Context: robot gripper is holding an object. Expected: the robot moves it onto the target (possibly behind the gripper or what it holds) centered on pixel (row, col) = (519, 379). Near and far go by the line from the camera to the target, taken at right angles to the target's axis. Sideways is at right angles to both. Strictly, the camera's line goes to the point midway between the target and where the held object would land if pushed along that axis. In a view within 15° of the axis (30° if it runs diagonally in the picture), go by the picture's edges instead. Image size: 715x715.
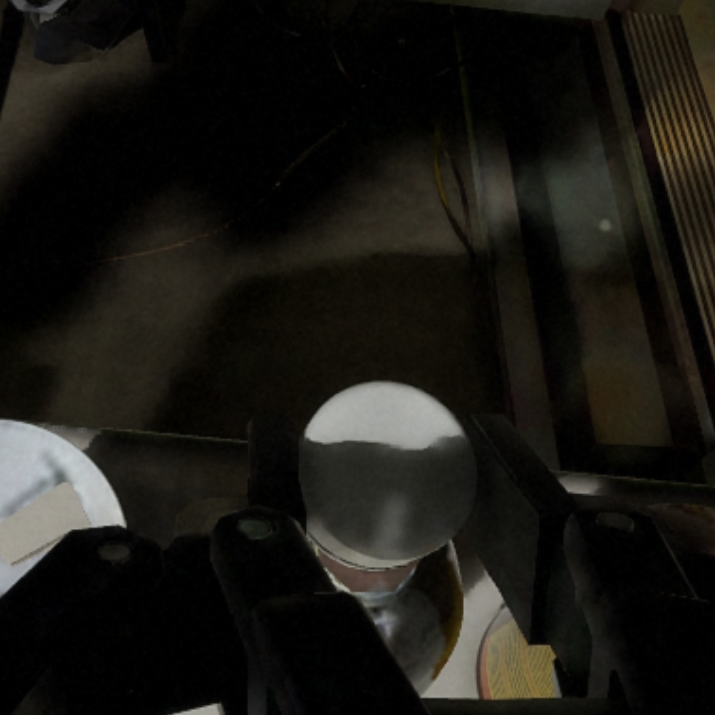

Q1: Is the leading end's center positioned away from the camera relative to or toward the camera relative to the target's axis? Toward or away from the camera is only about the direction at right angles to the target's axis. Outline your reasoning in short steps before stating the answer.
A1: Leading end at x=369, y=483, target at x=379, y=519
Gap along the axis ≈ 38.9 mm
Pushed straight on, it lands at x=341, y=542
Its miss has a component of 39.3 px toward the camera
Scale that way ≈ 4.31 px/mm
Offset = 39.3 / 4.31 = 9.1 mm
=> toward

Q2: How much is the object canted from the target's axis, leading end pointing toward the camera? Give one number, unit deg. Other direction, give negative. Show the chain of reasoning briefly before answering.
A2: If it were straight, the object would be seen about 22° from end-on
It's seen about 13° from end-on
Its tail end leans 22 - 13 = 9° toward the camera, so its leading end points away from the camera
=> -9

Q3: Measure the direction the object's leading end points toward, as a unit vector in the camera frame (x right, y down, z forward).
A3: [0.01, 0.35, 0.94]

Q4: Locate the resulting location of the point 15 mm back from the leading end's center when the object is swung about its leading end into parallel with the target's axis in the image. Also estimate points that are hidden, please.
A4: x=383, y=454
